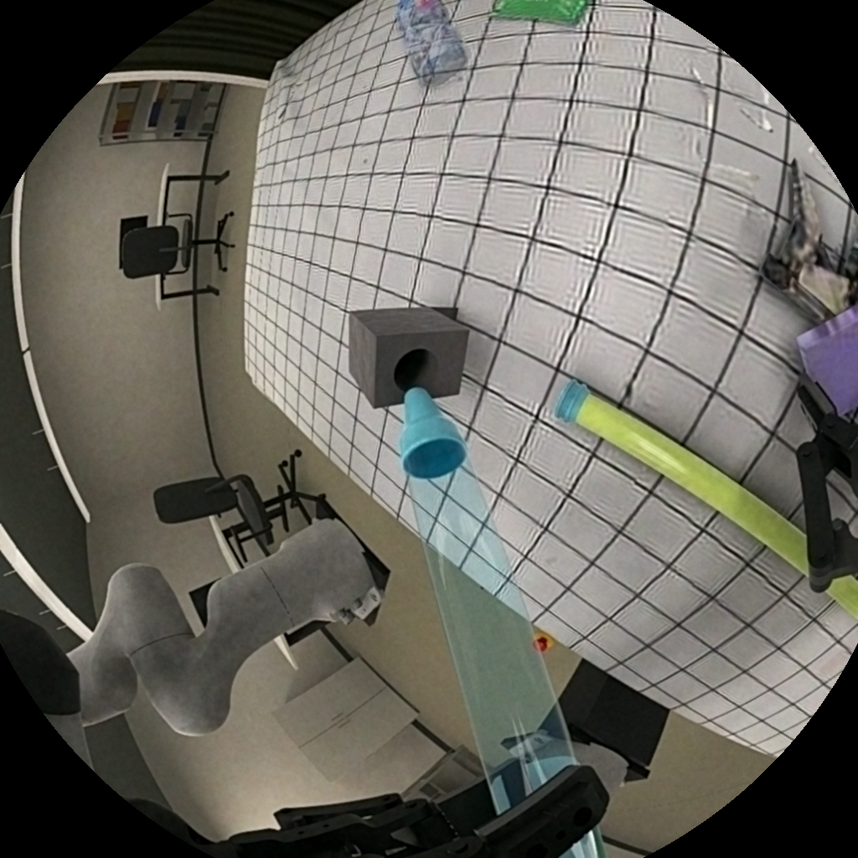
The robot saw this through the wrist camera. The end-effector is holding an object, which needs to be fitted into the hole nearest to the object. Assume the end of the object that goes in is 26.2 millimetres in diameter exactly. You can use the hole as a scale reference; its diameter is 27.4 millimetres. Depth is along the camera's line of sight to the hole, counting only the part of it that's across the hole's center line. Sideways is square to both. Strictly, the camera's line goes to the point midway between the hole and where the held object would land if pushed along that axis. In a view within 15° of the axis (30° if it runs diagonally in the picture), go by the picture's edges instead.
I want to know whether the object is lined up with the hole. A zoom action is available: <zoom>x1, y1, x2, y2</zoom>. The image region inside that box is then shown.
<zoom>340, 320, 640, 620</zoom>
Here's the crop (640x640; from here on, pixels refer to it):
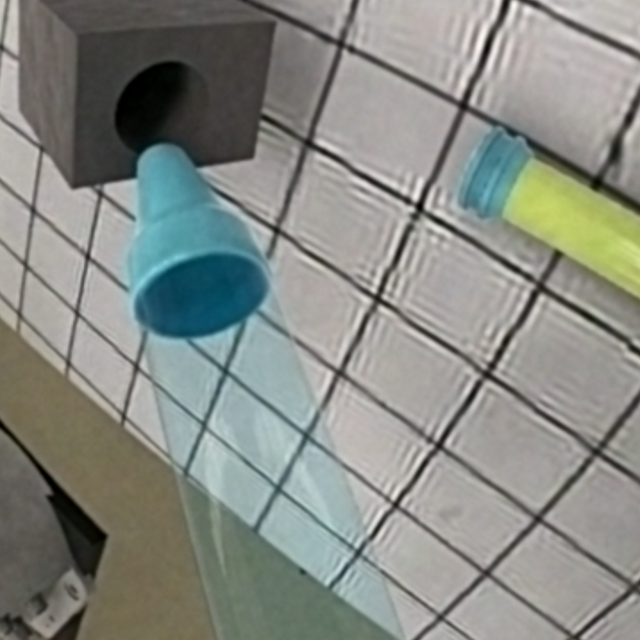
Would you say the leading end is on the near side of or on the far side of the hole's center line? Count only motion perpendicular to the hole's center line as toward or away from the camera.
Far side
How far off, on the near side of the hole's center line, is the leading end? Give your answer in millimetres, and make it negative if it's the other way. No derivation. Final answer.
-5
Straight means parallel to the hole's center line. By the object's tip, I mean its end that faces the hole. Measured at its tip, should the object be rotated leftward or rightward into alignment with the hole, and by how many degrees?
Leftward, 16.9°
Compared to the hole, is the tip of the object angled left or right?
Right.
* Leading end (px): (161, 160)
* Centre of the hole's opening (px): (162, 109)
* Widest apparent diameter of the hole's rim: 104 px
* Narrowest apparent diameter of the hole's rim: 84 px
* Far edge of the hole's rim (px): (190, 138)
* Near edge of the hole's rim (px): (132, 77)
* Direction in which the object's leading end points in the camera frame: [-0.23, -0.72, 0.66]
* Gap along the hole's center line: 9 mm
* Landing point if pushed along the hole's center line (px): (147, 145)
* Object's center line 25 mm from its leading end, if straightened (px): (207, 210)
